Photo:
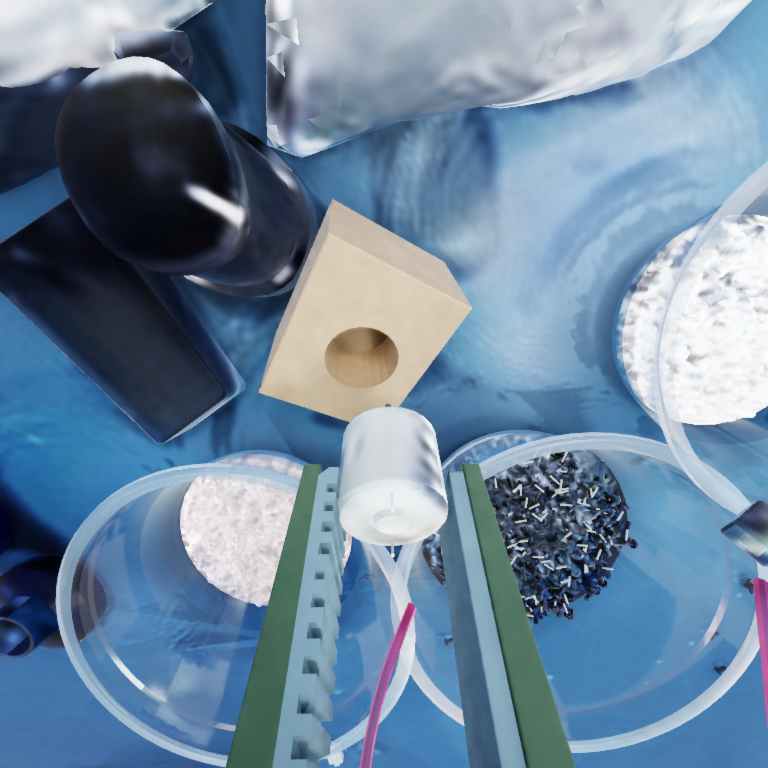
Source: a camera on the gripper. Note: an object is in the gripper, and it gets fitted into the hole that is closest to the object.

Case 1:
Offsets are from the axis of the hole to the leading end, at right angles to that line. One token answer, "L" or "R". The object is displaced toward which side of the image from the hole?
R
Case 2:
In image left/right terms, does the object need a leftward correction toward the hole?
Yes
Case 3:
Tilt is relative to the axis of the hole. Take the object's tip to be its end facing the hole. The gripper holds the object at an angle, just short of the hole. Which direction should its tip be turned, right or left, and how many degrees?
Left, 4.1 degrees
